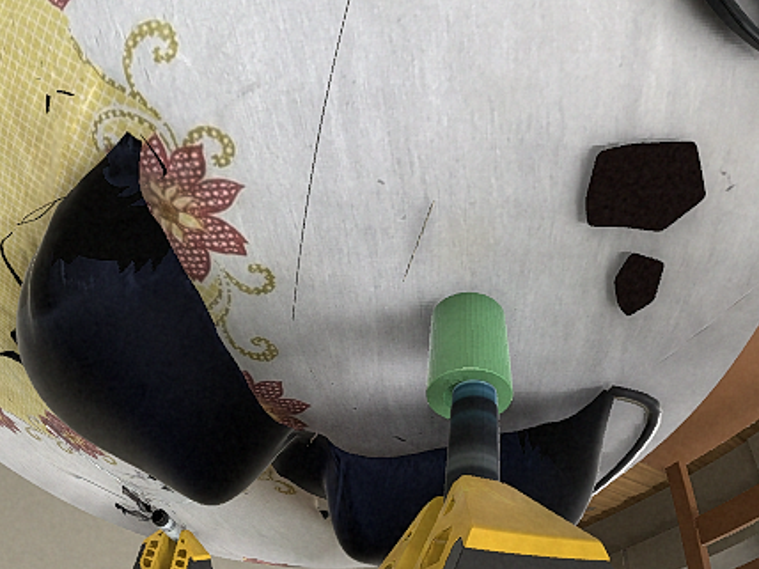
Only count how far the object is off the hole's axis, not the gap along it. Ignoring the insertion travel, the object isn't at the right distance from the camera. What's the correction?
Move it farther from the camera.

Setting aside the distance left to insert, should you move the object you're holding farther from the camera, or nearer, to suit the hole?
Farther

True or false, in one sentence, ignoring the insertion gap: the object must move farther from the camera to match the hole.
True, it must move farther from the camera.

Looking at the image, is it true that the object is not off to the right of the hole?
No

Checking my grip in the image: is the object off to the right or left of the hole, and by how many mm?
Right, 1.8 mm

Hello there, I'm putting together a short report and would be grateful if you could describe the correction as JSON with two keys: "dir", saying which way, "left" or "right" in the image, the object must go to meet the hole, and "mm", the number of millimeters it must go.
{"dir": "left", "mm": 1.8}
